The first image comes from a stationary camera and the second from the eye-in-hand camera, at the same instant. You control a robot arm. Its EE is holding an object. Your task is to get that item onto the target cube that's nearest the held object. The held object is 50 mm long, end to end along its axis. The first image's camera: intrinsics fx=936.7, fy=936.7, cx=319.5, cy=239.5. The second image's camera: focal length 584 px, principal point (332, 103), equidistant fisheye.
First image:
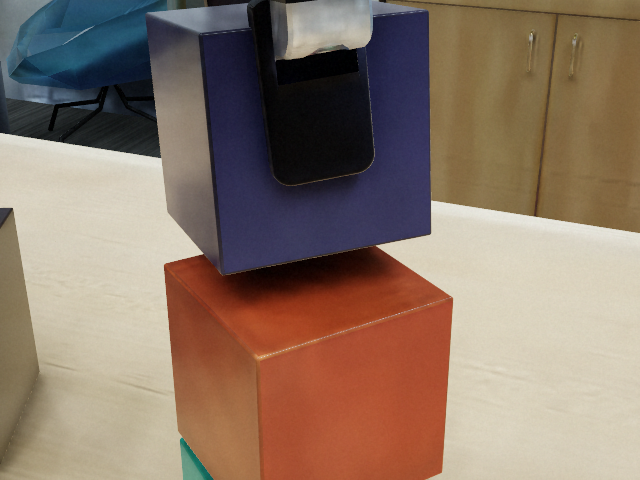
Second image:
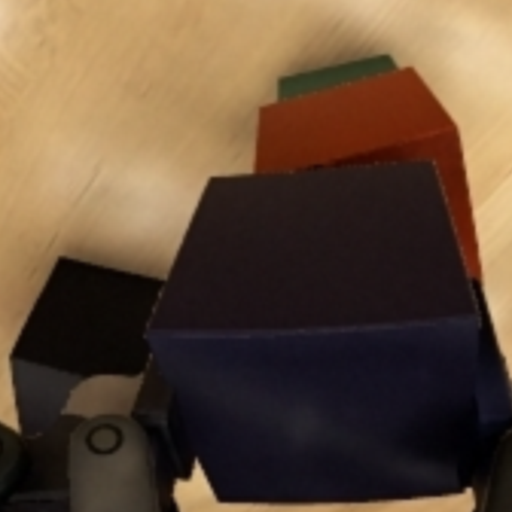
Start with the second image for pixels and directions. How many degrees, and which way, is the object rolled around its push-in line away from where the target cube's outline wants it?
8° clockwise.

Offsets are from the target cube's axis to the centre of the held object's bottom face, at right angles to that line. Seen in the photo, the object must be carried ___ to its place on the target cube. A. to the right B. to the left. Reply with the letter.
A

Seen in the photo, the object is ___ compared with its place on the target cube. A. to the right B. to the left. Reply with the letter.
B

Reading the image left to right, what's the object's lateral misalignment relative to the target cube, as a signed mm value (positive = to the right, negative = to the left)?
-12 mm

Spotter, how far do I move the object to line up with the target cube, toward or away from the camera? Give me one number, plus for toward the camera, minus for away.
-3 mm

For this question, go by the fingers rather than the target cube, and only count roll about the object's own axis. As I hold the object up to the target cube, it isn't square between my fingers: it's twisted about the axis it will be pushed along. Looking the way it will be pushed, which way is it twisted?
Counterclockwise

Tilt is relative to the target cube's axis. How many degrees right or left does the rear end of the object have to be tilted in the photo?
6° right.
